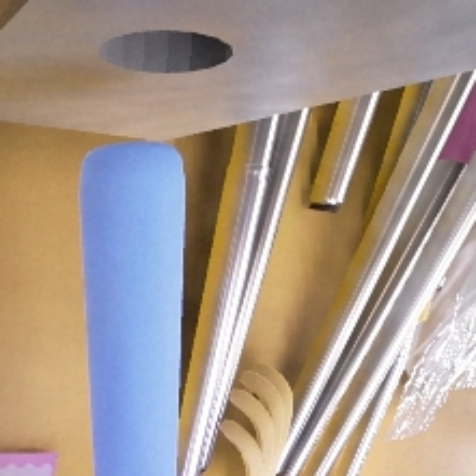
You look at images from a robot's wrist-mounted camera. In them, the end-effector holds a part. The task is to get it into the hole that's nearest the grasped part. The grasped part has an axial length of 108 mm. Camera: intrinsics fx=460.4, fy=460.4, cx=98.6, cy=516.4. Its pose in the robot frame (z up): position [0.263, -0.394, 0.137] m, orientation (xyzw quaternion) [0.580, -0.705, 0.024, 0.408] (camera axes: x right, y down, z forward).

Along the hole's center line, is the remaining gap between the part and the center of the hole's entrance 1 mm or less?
no

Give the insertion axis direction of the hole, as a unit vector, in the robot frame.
[1.00, -0.03, 0.00]

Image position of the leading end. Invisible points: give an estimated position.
(130, 152)

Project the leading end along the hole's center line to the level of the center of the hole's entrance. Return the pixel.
(135, 62)

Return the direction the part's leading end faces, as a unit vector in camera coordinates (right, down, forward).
[-0.05, -0.89, -0.46]

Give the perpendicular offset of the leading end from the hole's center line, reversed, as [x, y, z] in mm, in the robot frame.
[0.0, -0.4, 4.2]

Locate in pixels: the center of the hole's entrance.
(165, 54)

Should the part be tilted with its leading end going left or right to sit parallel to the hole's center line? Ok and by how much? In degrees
5° right

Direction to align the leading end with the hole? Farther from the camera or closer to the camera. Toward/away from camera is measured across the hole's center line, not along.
closer

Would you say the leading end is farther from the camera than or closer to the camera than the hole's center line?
farther

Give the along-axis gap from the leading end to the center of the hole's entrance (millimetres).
7.7

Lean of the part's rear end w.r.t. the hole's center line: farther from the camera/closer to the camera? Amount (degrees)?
4° closer

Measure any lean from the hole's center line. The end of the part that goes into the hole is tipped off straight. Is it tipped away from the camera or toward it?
away

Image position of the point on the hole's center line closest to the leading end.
(157, 150)

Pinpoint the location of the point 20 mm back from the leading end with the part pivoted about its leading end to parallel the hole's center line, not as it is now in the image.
(121, 333)

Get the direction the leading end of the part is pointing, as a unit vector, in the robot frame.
[0.99, -0.02, -0.11]
